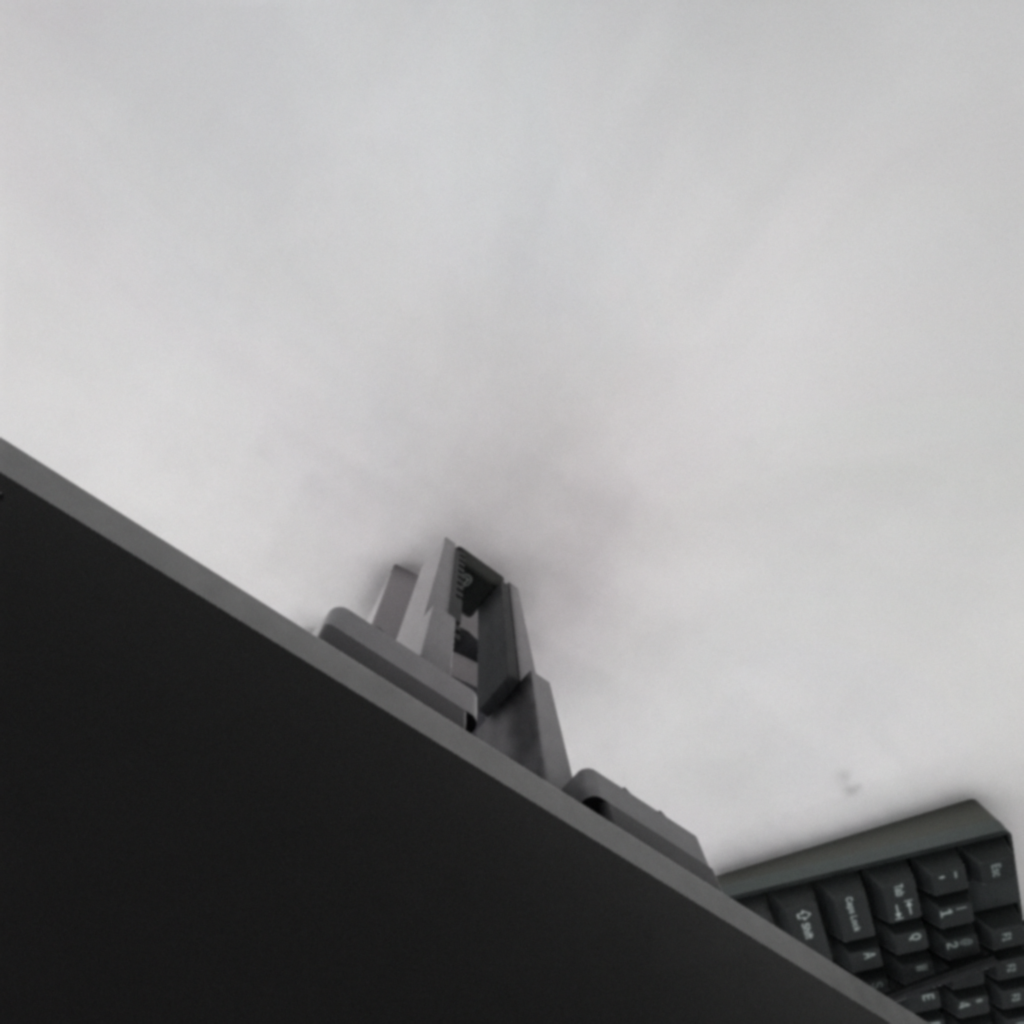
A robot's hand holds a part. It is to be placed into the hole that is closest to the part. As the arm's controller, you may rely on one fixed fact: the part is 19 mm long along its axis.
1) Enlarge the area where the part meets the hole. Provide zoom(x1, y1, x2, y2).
zoom(260, 520, 500, 760)
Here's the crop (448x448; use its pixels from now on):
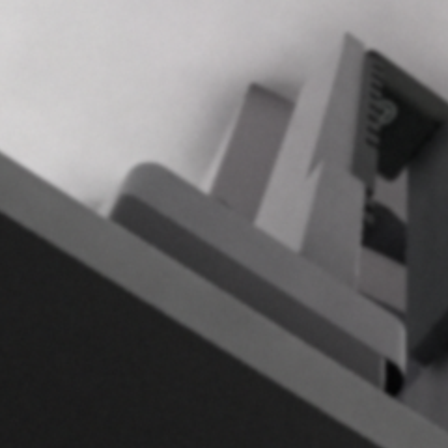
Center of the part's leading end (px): (347, 159)
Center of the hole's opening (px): (370, 223)
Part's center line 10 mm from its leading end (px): (383, 118)
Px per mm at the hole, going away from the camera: 2.7
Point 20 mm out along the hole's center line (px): (425, 133)
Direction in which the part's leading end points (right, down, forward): [-0.63, 0.73, 0.28]
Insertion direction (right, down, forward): [-0.50, 0.83, 0.26]
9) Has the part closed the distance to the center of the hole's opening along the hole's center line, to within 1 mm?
No
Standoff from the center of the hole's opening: 1.19 cm
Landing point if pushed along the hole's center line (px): (314, 214)
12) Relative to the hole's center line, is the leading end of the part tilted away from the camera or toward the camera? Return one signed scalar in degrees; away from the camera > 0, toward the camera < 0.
2
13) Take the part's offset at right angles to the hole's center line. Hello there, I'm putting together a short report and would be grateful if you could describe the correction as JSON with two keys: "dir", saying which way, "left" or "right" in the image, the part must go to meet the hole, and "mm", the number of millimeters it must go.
{"dir": "right", "mm": 9.1}
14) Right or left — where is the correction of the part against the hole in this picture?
Right
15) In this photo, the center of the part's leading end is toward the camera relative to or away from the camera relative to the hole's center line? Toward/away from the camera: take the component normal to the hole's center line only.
Toward
